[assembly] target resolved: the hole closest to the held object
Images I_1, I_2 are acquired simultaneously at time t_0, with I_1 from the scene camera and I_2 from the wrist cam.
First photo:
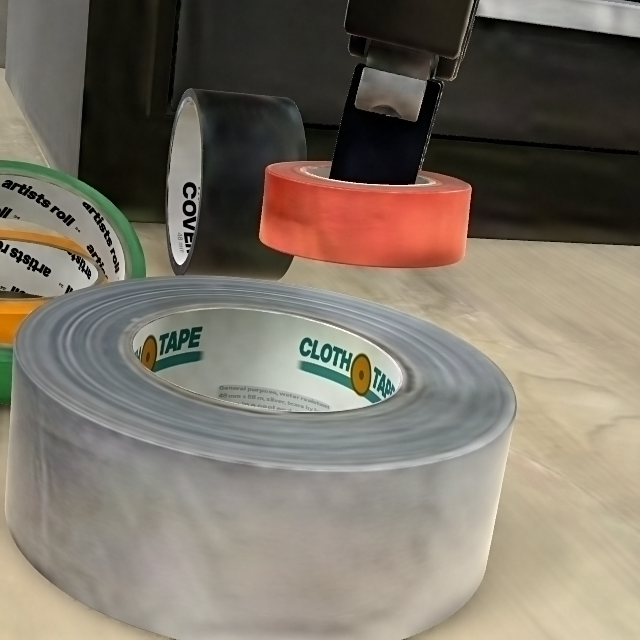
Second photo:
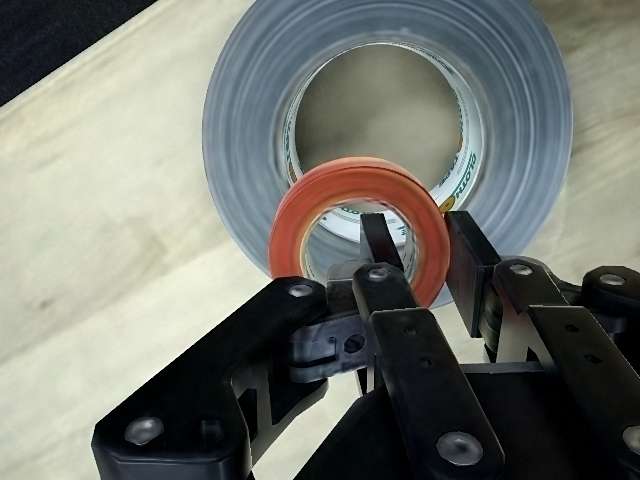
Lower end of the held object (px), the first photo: [361, 246]
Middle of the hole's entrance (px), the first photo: [267, 355]
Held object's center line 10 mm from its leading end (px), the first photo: [364, 208]
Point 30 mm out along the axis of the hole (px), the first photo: [281, 254]
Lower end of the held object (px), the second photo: [356, 238]
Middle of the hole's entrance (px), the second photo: [381, 148]
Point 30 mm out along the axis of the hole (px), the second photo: [385, 166]
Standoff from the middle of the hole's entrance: 38.6 mm
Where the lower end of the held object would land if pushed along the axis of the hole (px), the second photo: [356, 205]
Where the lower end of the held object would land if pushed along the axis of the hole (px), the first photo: [339, 382]
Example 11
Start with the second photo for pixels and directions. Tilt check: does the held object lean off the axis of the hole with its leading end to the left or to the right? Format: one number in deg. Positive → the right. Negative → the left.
-4.3
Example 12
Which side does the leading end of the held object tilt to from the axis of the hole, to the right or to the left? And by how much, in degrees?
4.3 deg left
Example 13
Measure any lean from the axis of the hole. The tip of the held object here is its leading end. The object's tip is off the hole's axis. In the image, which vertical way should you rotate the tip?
Up
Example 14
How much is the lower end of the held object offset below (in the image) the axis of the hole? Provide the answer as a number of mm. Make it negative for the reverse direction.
+22.2
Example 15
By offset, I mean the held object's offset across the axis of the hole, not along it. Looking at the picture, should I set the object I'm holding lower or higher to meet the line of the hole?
higher
